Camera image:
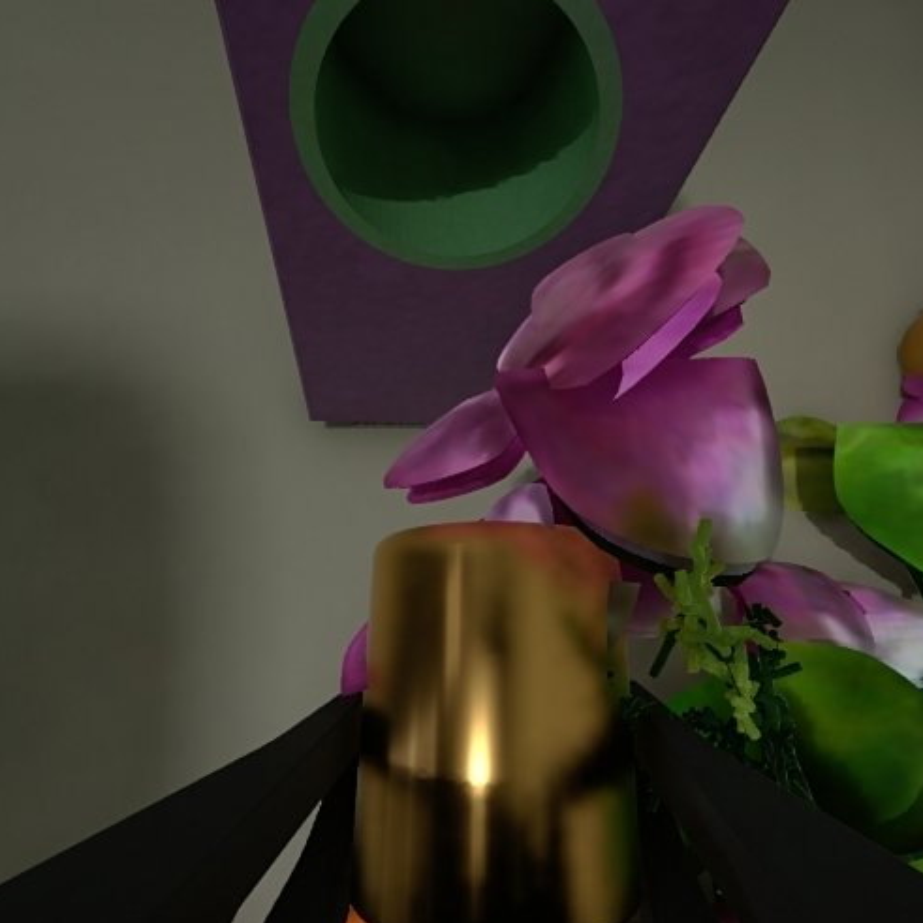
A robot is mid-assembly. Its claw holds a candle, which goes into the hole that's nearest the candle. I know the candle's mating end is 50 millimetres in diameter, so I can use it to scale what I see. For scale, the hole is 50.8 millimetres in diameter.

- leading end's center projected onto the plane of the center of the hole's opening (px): (468, 233)
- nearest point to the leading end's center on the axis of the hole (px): (495, 511)
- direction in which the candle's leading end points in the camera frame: [0.00, -1.00, 0.09]
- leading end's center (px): (497, 545)
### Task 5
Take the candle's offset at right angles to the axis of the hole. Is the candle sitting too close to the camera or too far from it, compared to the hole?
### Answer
Too far
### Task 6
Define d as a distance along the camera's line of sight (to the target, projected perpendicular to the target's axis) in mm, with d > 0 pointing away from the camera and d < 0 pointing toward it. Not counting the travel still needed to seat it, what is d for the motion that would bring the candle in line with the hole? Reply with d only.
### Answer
-19.4
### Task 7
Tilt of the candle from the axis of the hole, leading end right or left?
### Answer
right
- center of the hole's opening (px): (460, 145)
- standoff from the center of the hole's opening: 70.8 mm
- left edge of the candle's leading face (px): (378, 545)
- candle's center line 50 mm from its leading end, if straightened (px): (523, 816)
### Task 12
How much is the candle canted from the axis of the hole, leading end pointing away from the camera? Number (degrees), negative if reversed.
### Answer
-5
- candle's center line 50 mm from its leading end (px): (496, 810)
